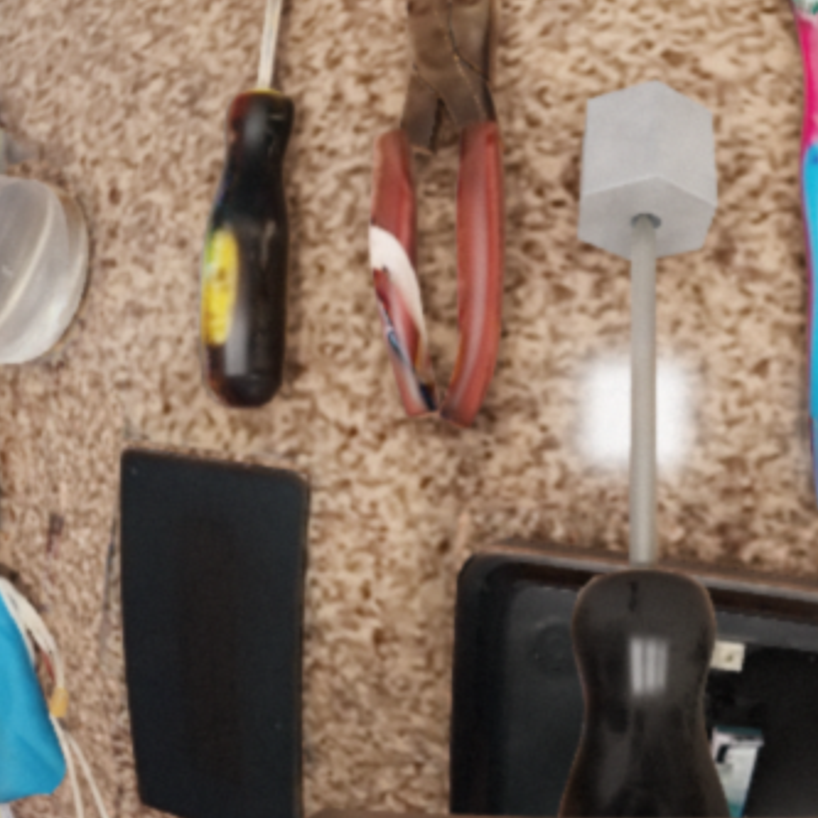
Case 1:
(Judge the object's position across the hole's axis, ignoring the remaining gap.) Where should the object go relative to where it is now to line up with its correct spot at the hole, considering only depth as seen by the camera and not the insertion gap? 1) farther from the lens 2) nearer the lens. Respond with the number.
1
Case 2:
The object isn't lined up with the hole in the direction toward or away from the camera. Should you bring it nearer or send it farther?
Farther
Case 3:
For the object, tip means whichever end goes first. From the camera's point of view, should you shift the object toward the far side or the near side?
The far side
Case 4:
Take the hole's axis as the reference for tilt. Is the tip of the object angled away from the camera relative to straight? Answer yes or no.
no
